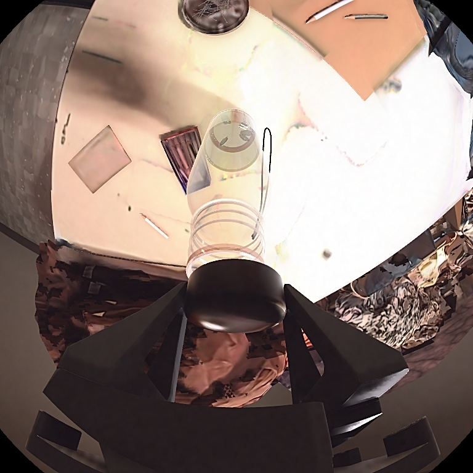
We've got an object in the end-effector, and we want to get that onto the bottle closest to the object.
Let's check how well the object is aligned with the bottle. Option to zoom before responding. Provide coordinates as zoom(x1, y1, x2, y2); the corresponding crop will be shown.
zoom(170, 210, 330, 370)
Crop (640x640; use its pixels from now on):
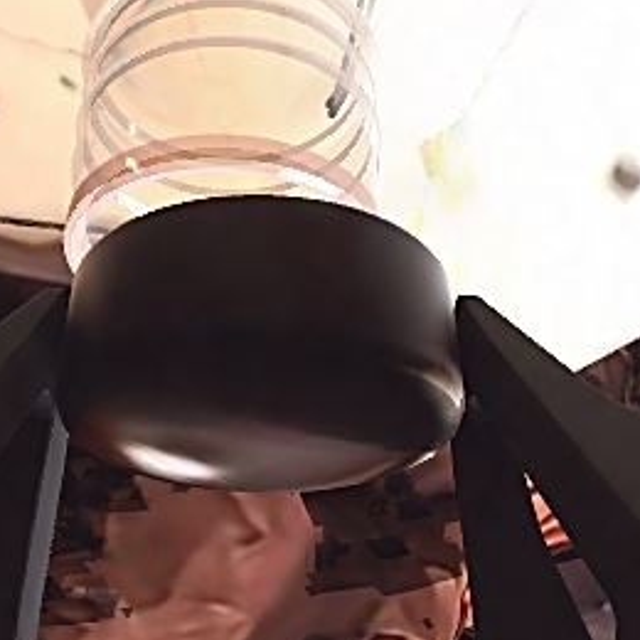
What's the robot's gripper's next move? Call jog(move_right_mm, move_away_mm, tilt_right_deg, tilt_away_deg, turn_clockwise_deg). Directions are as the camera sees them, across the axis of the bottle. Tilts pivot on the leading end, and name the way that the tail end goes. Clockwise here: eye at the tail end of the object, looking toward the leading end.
jog(-5.6, -2.6, 1, 0, 0)
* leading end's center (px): [261, 305]
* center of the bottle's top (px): [223, 264]
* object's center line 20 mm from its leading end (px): [259, 436]
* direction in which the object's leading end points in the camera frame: [0.01, -0.73, 0.69]
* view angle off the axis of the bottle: 57°
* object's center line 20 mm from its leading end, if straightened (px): [261, 435]
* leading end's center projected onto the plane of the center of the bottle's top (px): [261, 274]
